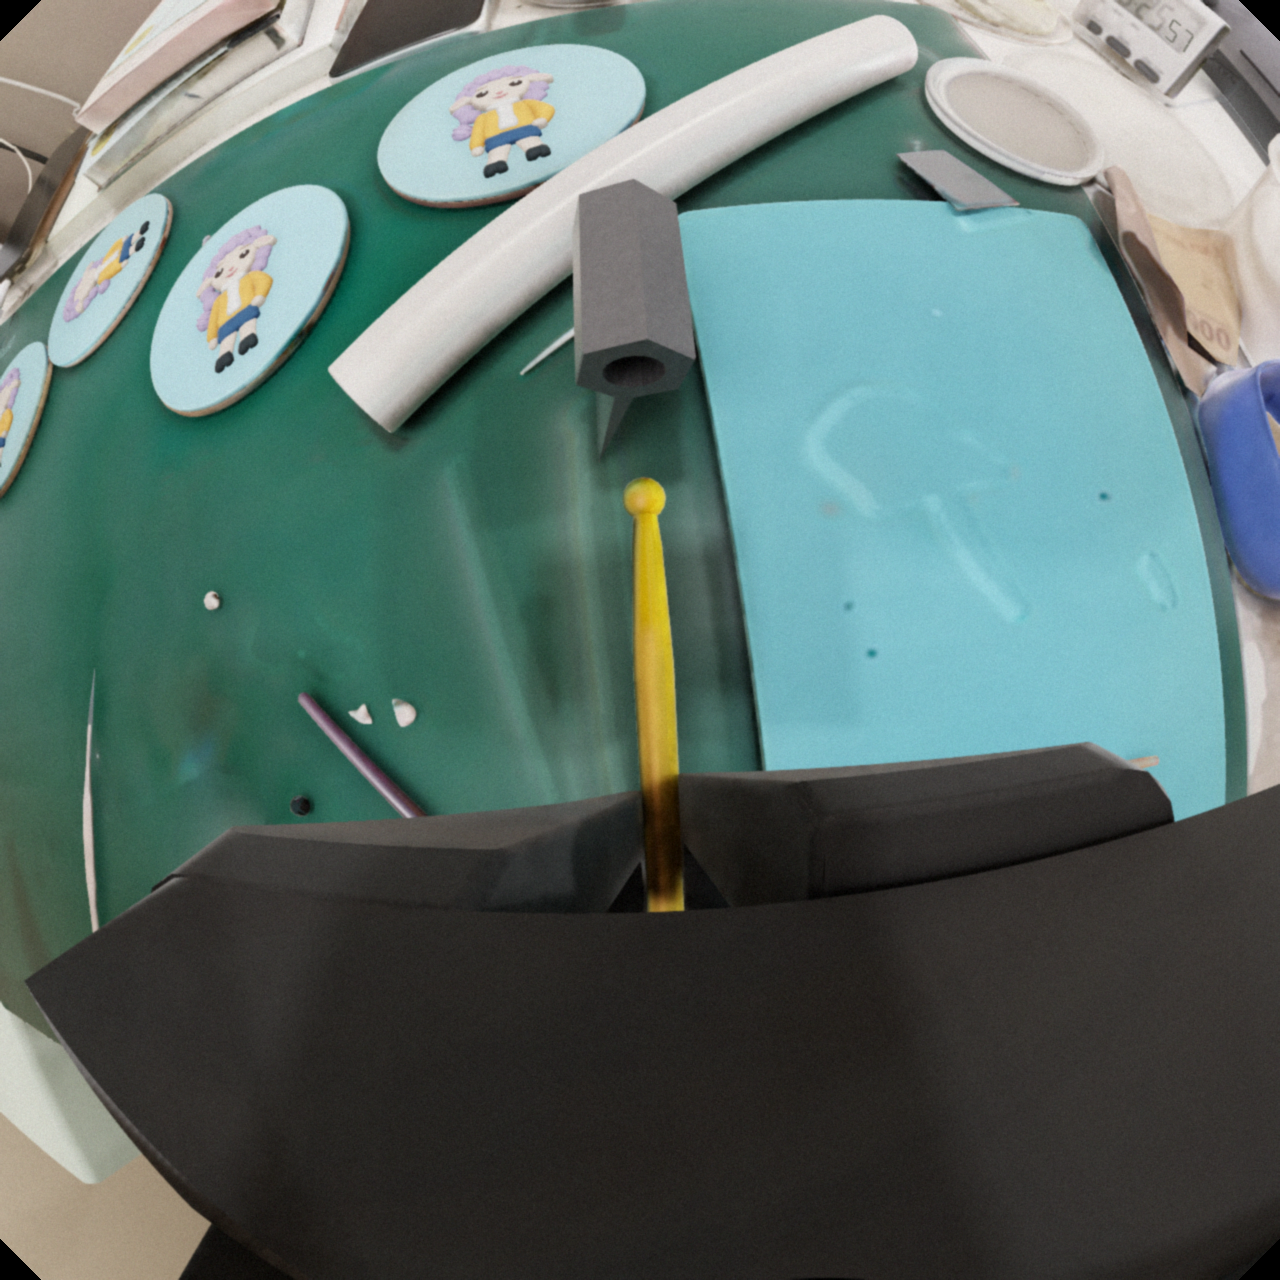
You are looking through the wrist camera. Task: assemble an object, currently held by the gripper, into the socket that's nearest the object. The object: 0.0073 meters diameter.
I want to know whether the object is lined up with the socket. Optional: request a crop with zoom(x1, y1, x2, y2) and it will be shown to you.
zoom(400, 320, 800, 720)
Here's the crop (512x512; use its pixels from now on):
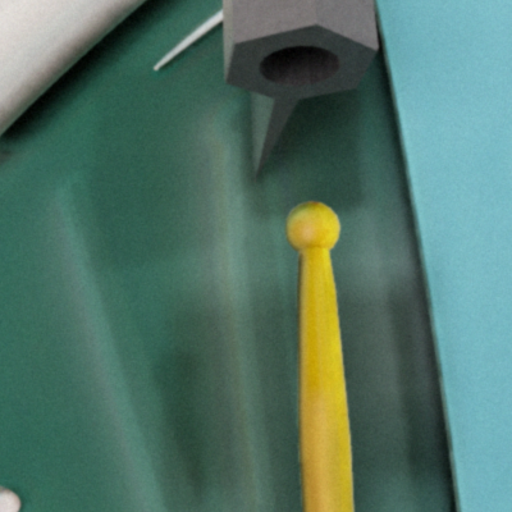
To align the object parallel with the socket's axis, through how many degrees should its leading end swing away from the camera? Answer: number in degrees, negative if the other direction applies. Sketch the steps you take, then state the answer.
If it were straight, the object would be seen about 70° from end-on
It's seen about 73° from end-on
Its back end leans 73 - 70 = 3° away from the camera, so its leading end points towards the camera
So: 3
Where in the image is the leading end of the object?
[310, 202]
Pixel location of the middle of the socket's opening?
[299, 66]
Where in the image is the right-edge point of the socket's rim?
[340, 64]
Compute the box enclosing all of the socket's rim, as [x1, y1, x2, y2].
[259, 46, 339, 85]
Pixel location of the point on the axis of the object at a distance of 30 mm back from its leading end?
[324, 433]
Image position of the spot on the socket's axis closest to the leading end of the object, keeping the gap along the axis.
[308, 198]
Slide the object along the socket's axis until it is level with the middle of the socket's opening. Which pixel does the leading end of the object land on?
[301, 72]
